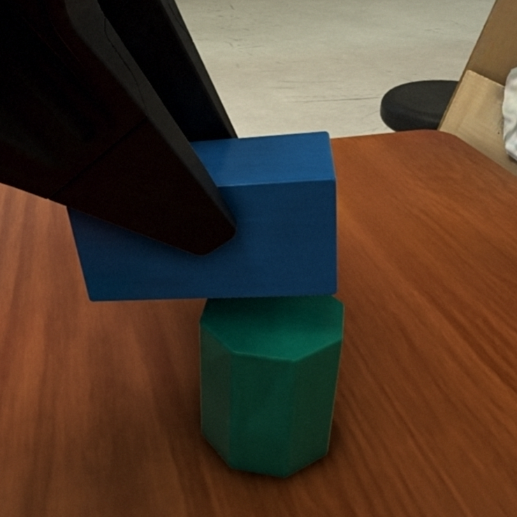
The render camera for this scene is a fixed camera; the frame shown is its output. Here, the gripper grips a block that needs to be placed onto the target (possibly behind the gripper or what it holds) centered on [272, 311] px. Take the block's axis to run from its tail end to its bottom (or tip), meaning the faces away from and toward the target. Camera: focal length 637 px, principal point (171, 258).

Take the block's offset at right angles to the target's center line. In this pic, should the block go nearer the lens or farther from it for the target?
Nearer
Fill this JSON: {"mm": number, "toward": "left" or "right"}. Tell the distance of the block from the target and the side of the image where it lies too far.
{"mm": 14.9, "toward": "left"}
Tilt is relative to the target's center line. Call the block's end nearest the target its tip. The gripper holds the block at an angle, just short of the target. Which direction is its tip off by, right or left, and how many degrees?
Right, 6.0 degrees
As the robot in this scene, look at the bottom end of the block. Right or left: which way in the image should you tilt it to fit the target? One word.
left
